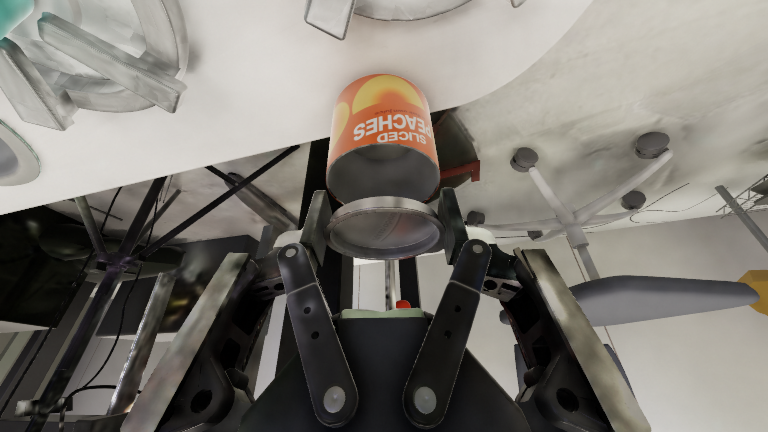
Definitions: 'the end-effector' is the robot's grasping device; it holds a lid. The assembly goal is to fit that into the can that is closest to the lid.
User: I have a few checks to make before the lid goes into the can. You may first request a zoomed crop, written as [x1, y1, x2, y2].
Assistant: [270, 80, 500, 310]
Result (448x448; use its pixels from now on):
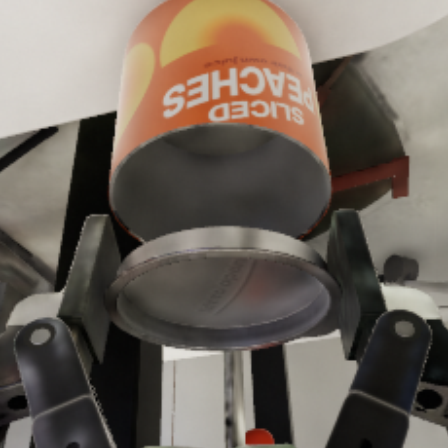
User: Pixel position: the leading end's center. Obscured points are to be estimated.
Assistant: [222, 285]
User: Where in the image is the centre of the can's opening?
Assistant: [220, 203]
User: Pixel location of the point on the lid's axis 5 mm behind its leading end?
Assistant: [223, 301]
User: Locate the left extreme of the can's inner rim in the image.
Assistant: [114, 205]
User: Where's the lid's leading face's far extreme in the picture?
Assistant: [223, 326]
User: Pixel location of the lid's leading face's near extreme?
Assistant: [221, 226]
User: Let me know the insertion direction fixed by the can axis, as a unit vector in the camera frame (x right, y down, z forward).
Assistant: [-0.02, -0.86, 0.51]
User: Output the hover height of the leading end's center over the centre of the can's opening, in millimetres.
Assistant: 21
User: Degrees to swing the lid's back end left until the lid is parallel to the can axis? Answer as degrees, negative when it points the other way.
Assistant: 0
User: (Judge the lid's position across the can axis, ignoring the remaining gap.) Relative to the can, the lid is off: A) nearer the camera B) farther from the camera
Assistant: B
